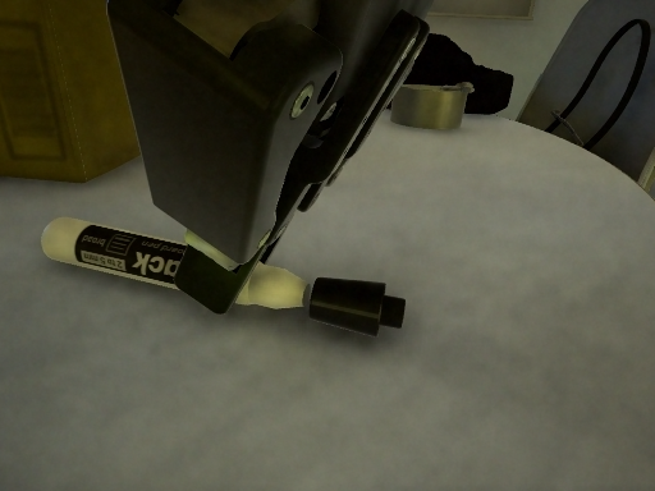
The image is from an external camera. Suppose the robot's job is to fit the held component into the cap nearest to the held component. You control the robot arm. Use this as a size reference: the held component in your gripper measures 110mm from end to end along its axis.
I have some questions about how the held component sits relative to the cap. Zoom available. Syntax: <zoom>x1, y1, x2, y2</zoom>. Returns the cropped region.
<zoom>220, 250, 350, 380</zoom>
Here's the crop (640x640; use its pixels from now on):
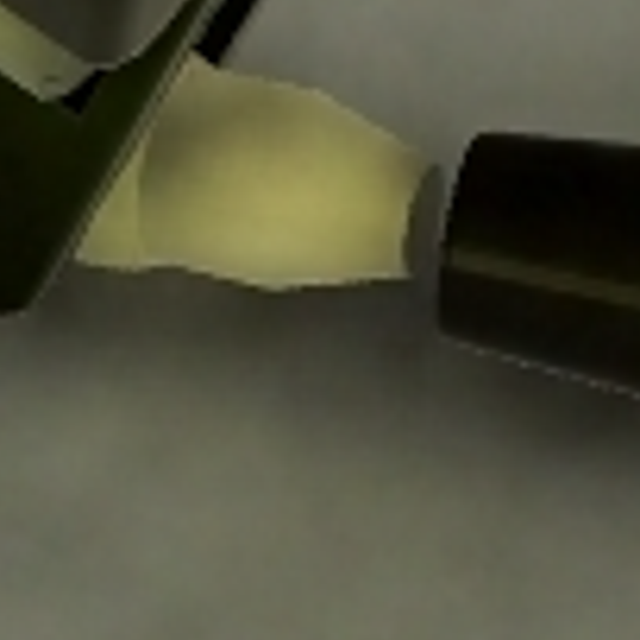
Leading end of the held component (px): (424, 219)
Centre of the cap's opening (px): (469, 236)
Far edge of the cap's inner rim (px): (487, 239)
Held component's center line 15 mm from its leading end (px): (231, 174)
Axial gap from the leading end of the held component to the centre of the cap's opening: 3.4 mm
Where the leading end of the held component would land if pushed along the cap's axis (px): (471, 228)
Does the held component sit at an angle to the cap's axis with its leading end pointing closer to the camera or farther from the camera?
Closer
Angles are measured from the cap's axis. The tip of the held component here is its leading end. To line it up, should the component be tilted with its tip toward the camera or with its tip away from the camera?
Tilt it 4° with its tip away from the camera.
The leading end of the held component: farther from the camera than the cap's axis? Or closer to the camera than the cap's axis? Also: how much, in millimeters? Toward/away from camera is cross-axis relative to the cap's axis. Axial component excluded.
Unclear from this view: probably between 3.0 mm closer and 8.0 mm farther. A closer look or another angle would help.
